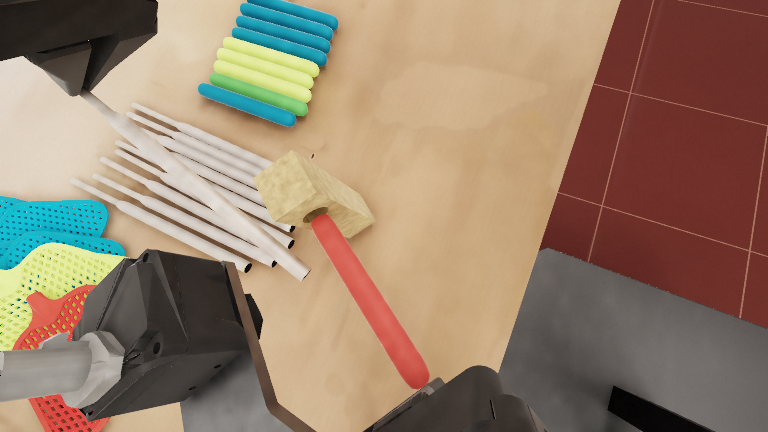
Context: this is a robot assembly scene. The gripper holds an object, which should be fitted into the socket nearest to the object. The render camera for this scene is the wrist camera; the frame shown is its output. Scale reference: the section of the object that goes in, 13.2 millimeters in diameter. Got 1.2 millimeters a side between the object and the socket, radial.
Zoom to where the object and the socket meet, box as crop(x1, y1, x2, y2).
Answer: crop(270, 180, 400, 310)
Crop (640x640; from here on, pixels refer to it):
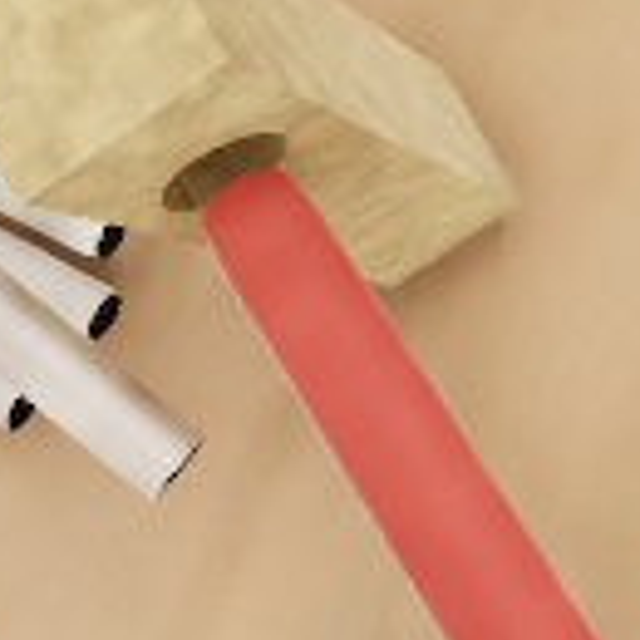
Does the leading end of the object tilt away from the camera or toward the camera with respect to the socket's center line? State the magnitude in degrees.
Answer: 0.8° away
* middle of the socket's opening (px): (225, 172)
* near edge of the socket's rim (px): (212, 149)
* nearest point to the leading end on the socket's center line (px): (230, 181)
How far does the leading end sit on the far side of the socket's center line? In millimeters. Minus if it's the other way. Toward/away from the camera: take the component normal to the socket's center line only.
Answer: 5.5
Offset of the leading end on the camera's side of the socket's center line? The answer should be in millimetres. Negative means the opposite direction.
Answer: -5.5
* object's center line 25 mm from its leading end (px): (352, 370)
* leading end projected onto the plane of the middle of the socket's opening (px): (236, 185)
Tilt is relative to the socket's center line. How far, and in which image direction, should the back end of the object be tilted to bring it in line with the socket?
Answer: 3.2° to the left
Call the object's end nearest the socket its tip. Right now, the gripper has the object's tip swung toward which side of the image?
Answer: Left
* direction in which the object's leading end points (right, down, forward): [-0.55, -0.79, 0.26]
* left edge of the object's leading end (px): (196, 221)
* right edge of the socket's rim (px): (287, 139)
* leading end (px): (241, 194)
